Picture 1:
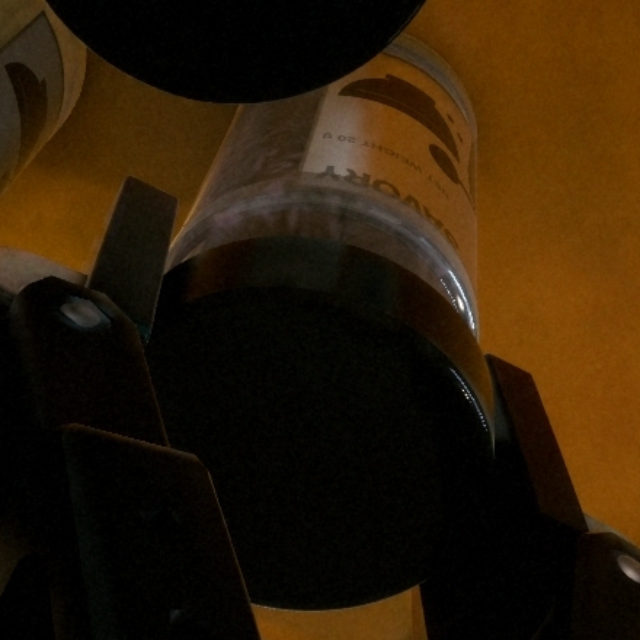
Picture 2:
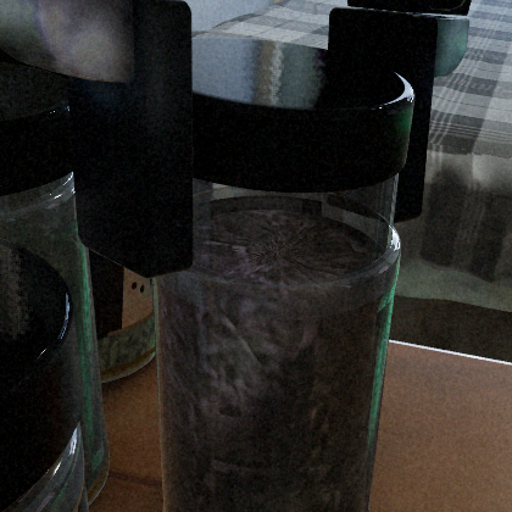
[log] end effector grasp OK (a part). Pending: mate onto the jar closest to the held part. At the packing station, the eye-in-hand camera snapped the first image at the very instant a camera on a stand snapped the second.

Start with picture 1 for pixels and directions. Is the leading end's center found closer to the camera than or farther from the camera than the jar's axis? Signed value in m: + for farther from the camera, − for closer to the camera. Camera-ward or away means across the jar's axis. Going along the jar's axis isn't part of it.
-0.002
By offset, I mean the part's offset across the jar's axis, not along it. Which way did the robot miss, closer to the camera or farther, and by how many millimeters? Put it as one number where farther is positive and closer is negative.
-2 mm
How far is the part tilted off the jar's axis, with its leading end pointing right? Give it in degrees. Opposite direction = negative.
-1
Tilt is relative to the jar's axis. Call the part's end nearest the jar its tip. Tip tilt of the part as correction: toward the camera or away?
As correction, the tip should be tilted 2° away from the camera.
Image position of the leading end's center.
(297, 404)
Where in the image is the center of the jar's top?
(306, 351)
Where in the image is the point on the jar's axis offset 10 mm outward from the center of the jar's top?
(296, 393)
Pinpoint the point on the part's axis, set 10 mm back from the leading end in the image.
(287, 457)
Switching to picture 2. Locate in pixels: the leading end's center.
(272, 141)
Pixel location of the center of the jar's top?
(278, 226)
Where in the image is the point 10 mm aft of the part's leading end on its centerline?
(276, 82)
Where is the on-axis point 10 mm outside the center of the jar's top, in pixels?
(280, 172)
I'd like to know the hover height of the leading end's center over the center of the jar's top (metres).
0.015
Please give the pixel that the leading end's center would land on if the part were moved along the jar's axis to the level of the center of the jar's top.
(270, 223)
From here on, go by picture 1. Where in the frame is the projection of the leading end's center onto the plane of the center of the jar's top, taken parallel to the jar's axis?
(312, 339)
